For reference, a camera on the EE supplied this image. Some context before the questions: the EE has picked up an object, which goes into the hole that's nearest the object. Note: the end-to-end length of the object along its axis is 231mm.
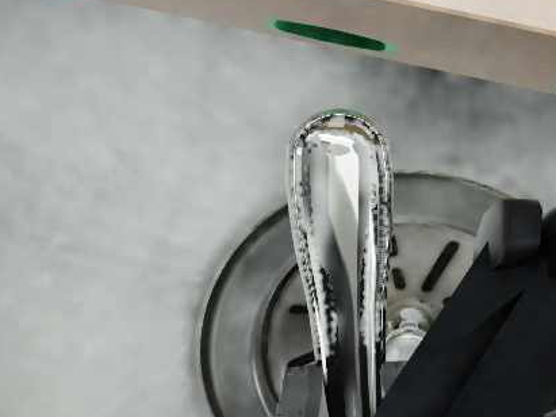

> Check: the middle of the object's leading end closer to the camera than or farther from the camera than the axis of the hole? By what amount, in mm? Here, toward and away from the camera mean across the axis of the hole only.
farther, 2.4 mm

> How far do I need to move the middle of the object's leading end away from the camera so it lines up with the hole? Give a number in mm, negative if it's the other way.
-2.4

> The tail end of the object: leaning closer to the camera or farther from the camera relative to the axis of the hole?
farther

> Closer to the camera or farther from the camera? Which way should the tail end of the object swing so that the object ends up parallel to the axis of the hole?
closer

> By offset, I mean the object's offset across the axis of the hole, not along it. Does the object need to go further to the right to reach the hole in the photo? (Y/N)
N

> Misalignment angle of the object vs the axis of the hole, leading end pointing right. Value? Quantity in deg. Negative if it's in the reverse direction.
-15

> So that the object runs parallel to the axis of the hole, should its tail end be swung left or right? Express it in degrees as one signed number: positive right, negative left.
-15

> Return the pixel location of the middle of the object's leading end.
(335, 107)

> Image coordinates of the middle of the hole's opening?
(330, 35)

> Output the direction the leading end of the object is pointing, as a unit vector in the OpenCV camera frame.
[-0.05, -1.00, -0.08]

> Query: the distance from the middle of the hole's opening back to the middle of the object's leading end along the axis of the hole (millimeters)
13.0 mm

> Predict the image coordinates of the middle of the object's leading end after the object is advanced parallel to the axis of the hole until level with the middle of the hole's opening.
(349, 43)

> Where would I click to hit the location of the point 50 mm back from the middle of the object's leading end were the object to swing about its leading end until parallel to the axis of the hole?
(282, 366)

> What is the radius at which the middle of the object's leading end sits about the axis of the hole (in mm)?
4.5 mm
